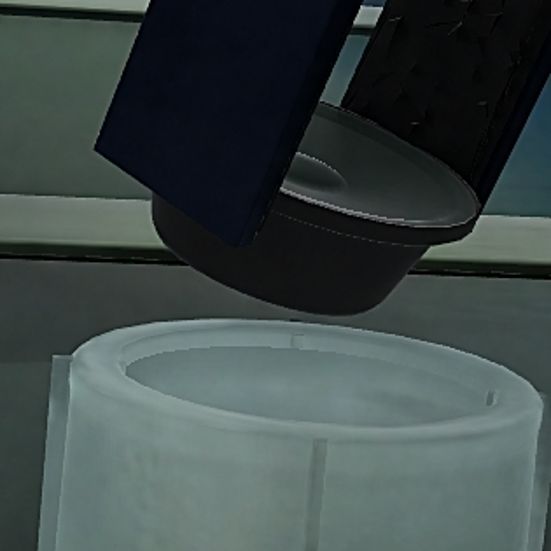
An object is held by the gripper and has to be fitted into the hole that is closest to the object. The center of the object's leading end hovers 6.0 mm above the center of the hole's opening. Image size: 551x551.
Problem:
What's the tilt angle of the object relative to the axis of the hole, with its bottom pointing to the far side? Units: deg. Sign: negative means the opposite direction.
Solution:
6.8
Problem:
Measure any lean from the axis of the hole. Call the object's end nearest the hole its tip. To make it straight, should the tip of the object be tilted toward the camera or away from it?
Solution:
The tip should be tilted 6.8° toward the camera.
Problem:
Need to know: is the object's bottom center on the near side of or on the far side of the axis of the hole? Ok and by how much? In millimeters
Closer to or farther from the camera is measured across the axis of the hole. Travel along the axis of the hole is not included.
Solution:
35.2 mm to the far side
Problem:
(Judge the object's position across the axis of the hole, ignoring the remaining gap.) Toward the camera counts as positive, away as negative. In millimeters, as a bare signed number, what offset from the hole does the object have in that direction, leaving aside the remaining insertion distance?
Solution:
-35.2
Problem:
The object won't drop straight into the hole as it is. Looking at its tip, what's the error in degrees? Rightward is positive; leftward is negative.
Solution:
-14.6°
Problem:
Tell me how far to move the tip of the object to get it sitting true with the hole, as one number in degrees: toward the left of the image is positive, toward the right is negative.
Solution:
-14.6°
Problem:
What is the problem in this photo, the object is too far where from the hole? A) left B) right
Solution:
A
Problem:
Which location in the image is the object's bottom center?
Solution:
(262, 270)
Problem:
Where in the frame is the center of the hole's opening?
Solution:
(307, 374)
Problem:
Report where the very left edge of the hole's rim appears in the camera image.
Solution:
(119, 356)
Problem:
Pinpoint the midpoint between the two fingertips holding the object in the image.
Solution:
(295, 180)
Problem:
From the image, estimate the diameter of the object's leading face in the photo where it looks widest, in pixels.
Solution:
234
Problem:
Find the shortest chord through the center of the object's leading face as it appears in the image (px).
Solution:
73
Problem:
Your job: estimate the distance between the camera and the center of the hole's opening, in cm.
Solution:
44.7 cm
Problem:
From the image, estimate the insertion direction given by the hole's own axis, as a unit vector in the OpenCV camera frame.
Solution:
[-0.10, 0.97, 0.22]
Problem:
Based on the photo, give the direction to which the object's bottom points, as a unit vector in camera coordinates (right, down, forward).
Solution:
[-0.34, 0.88, 0.32]
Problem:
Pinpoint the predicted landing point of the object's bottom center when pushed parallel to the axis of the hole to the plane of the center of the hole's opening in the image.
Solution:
(258, 311)
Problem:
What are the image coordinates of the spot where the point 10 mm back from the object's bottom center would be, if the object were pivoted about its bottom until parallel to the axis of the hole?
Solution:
(268, 201)
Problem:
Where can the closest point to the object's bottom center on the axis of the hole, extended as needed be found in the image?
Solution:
(311, 329)
